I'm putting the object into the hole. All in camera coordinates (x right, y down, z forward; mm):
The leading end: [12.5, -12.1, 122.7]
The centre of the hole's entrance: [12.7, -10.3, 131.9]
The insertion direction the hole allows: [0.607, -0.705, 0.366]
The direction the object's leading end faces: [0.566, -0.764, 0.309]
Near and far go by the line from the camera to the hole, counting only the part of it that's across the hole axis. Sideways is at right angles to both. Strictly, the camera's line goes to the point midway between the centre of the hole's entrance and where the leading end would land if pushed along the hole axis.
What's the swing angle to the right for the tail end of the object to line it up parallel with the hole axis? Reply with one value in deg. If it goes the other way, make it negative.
-4

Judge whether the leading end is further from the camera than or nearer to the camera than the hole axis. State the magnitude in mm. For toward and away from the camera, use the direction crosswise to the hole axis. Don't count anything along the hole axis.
Nearer, 9.0 mm

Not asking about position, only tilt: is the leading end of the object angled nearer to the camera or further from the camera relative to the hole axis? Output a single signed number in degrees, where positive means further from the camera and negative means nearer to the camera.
-4
